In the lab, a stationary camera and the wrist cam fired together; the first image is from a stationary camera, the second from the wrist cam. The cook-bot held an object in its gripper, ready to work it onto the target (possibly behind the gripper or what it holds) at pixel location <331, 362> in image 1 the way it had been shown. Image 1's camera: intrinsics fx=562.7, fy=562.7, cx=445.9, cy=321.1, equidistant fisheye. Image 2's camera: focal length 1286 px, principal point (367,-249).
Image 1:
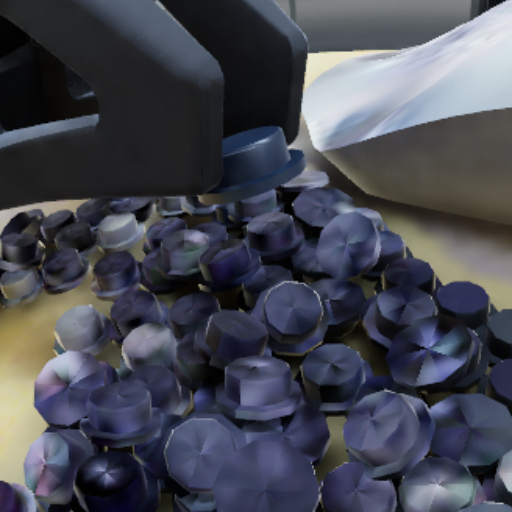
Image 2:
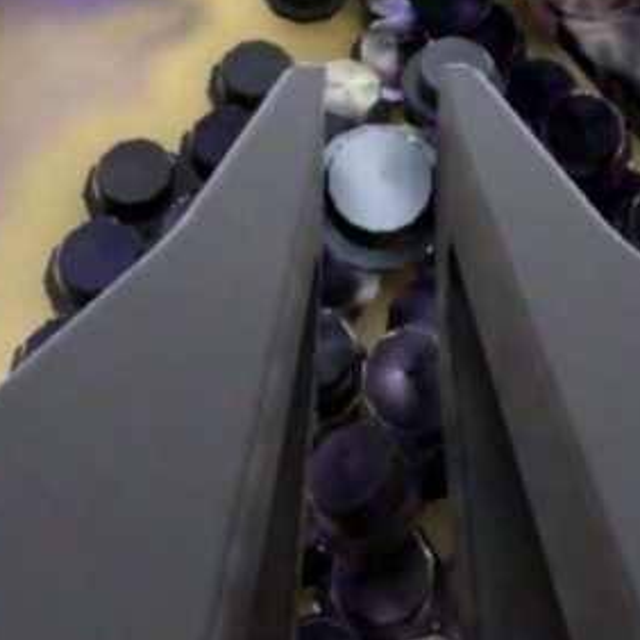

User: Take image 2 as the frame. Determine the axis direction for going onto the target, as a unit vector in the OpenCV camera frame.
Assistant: [-0.05, 0.79, 0.61]
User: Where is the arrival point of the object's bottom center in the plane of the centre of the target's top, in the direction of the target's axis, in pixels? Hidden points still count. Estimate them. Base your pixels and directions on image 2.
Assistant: (361,376)
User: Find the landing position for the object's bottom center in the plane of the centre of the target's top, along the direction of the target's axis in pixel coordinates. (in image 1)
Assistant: (292,377)
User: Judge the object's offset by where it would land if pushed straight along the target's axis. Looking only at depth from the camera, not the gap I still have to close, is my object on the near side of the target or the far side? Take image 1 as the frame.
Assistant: It's on the near side.
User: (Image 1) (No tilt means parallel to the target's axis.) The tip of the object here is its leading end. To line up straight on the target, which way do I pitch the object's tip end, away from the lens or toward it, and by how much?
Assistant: Away from the lens, 10°
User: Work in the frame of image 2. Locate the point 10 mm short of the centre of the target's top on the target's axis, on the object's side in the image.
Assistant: (312,296)
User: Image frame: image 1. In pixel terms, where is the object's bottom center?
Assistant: (252,180)
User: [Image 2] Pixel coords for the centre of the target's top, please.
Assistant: (310,345)
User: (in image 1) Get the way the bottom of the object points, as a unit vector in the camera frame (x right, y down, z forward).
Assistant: [0.16, 0.81, 0.56]
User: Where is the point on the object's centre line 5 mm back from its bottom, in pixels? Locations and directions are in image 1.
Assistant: (240,139)
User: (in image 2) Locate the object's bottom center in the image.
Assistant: (377,199)
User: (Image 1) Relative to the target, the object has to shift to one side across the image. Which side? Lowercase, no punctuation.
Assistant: right
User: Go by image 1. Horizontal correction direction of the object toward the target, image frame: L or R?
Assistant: R
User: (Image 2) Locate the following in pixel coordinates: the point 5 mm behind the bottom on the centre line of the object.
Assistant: (380,178)
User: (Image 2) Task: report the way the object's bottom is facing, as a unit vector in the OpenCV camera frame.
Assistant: [-0.03, 0.63, 0.77]
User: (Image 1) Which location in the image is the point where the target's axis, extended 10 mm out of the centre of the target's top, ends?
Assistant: (323,313)
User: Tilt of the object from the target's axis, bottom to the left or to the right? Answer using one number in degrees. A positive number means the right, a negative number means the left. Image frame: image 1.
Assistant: 8
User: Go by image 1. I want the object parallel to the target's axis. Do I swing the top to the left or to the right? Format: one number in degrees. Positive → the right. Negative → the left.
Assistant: 8
